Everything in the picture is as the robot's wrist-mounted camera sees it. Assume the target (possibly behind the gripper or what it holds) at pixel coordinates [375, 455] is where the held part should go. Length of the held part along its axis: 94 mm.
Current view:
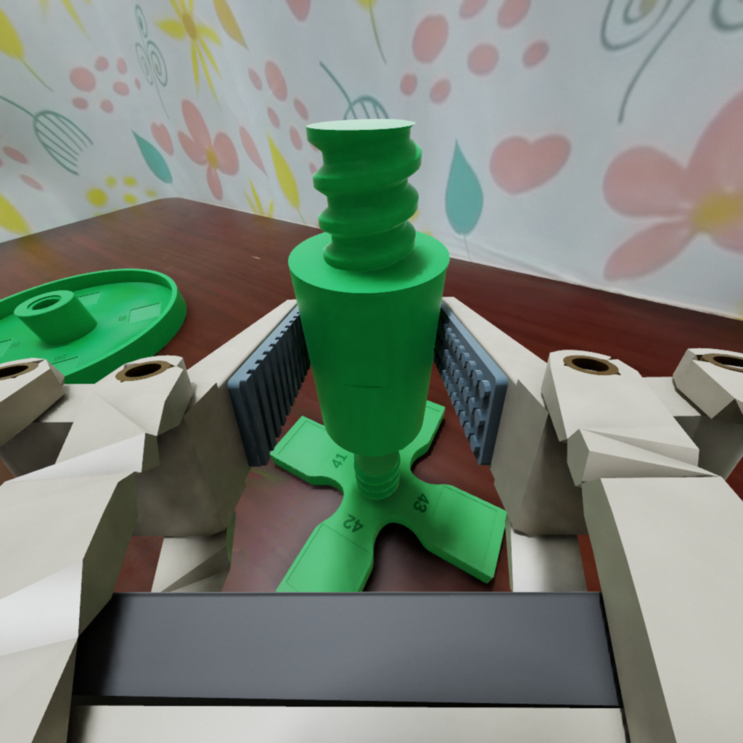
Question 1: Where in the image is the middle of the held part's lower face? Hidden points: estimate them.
(373, 411)
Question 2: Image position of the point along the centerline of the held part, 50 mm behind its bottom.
(370, 308)
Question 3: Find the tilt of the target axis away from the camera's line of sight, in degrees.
29.8 degrees
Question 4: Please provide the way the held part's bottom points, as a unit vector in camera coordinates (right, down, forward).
[0.02, 0.72, 0.69]
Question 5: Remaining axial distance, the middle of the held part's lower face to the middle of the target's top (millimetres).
32 mm
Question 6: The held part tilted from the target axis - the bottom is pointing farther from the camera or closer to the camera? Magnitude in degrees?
Closer, 0.5 degrees
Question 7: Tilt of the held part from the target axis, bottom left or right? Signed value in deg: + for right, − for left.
-1.2
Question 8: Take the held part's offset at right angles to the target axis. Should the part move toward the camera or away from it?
toward
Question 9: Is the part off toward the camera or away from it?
away
